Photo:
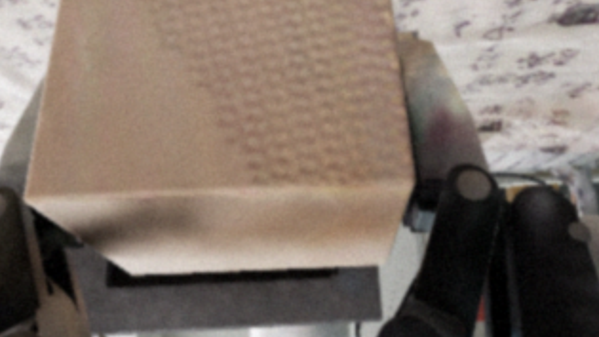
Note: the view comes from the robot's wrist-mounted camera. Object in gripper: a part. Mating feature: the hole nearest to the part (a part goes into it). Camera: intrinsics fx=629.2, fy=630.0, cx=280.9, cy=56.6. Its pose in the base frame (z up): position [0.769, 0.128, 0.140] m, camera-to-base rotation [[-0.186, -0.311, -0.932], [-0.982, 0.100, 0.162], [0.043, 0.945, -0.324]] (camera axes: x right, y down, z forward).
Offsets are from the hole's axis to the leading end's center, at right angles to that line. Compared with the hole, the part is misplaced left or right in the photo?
Right

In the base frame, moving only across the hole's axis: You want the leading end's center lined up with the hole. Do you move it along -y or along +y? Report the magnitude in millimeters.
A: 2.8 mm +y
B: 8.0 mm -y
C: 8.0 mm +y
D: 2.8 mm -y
C

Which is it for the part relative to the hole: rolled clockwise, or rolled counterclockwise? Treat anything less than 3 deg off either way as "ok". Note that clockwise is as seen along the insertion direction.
ok

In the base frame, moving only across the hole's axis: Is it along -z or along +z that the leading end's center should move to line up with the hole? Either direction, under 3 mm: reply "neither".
neither

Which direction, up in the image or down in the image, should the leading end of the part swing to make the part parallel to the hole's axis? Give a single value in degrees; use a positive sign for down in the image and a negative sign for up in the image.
-10.2

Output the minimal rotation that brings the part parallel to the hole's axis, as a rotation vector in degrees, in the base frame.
[-3, -10, -10]

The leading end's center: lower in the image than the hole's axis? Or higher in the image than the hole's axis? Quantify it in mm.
Higher, 1.7 mm

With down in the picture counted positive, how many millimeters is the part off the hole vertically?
-1.7 mm

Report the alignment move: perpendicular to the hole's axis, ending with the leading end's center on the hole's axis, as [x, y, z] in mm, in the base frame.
[2.4, 8.0, 1.3]

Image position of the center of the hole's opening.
(223, 167)

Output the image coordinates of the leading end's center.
(257, 149)

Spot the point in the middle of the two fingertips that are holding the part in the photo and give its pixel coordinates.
(244, 38)

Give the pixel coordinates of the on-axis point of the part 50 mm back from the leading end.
(228, 51)

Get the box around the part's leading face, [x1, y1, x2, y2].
[130, 41, 387, 275]

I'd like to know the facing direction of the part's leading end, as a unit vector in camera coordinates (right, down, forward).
[0.07, 0.49, 0.87]

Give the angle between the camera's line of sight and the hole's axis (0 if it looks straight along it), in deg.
9.3 deg

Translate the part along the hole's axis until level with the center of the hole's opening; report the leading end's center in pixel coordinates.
(252, 161)

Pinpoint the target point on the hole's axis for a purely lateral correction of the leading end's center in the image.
(224, 155)
